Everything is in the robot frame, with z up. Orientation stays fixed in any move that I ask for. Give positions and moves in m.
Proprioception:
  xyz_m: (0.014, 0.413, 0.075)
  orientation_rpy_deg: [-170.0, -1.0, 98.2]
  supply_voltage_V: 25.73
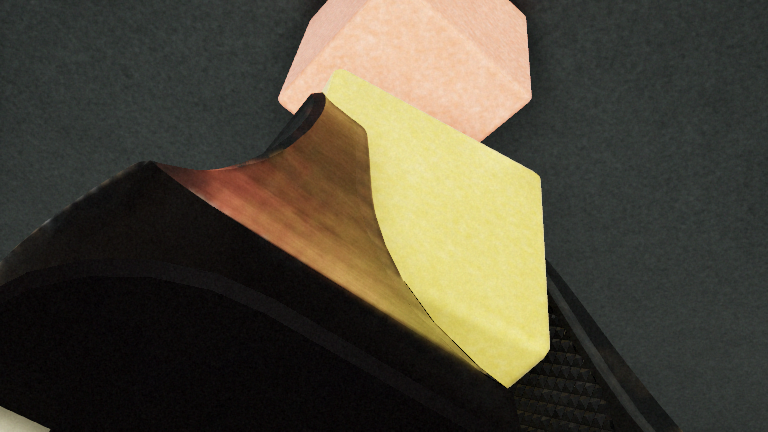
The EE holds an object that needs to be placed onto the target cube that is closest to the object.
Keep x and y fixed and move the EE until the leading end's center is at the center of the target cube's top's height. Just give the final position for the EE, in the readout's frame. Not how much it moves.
(0.014, 0.413, 0.046)
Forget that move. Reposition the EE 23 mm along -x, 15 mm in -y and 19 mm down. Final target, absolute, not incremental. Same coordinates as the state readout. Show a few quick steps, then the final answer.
Now at (0.014, 0.413, 0.075)
Move by (-0.023, -0.015, -0.019)
x: 0.014 - 0.023 = -0.009
y: 0.413 - 0.015 = 0.398
z: 0.075 - 0.019 = 0.056
Final answer: (-0.009, 0.398, 0.056)
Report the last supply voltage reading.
25.73 V
